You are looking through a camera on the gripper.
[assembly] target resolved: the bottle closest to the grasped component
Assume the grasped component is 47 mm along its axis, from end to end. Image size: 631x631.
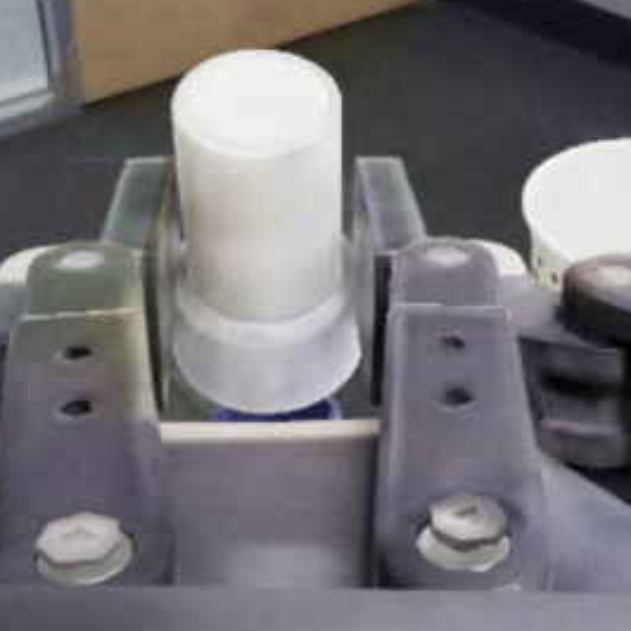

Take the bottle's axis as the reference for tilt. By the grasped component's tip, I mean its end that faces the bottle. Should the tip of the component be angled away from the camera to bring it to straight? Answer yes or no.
no

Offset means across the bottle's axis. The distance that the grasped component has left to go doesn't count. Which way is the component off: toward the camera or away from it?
Toward the camera, 13.9 mm.

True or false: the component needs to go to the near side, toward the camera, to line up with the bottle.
False

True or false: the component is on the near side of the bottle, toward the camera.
True
